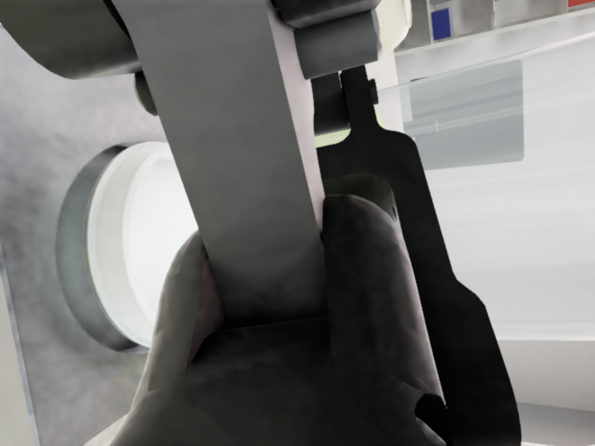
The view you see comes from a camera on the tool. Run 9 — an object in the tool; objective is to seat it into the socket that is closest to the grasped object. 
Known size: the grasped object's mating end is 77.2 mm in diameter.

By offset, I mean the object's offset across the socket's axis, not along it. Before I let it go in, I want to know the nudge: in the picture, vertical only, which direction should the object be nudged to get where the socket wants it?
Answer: Down
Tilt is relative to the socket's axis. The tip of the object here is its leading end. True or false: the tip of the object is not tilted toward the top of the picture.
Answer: True
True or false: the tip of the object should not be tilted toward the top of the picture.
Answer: False
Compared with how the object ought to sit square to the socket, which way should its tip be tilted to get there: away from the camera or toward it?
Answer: Away from the camera
